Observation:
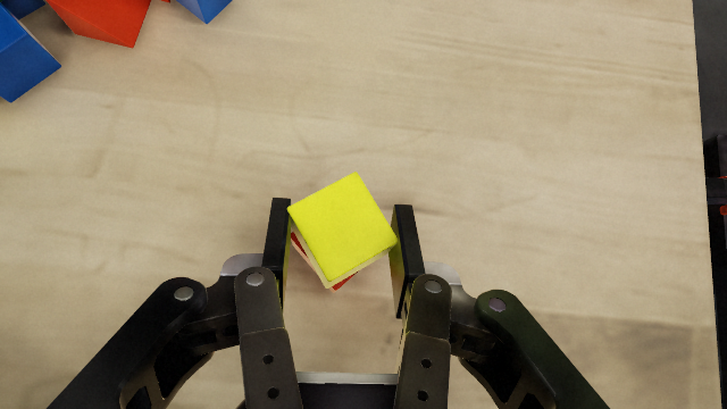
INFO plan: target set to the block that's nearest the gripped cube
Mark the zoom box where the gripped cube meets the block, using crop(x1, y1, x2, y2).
crop(260, 130, 430, 300)
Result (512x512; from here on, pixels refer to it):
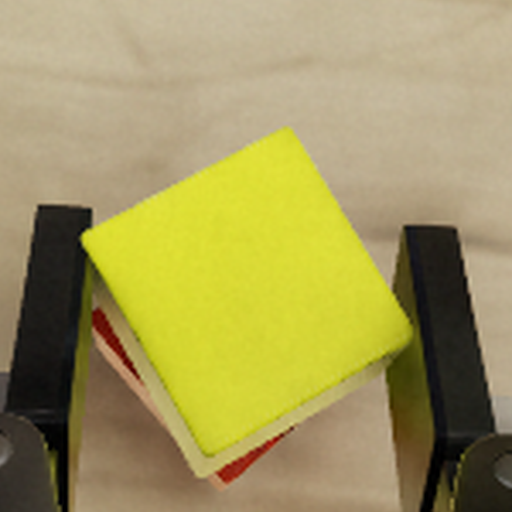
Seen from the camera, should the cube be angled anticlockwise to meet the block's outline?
Yes
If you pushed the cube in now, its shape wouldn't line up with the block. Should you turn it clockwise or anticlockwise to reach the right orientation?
Turn it anticlockwise.
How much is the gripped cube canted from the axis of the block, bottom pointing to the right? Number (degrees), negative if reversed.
0
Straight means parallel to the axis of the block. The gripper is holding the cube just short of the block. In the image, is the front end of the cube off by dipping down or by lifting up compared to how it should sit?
down
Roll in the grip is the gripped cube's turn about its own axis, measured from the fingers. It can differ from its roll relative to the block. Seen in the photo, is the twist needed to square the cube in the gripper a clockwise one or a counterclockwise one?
It's a clockwise twist.
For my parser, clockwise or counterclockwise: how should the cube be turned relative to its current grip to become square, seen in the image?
clockwise
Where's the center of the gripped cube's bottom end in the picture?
(236, 331)
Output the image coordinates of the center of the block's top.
(238, 331)
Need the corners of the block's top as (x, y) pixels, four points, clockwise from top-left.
(83, 316), (249, 181), (390, 345), (227, 487)
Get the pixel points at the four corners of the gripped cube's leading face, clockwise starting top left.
(89, 287), (271, 189), (382, 374), (198, 481)
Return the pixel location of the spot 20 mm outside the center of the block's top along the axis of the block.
(246, 307)
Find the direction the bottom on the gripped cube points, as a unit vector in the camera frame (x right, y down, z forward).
[-0.10, 0.26, 0.96]
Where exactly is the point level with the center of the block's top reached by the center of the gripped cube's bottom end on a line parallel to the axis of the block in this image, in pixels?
(235, 332)
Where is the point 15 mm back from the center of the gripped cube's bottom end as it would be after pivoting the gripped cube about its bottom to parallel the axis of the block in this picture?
(241, 314)
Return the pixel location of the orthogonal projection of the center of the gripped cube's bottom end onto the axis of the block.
(238, 329)
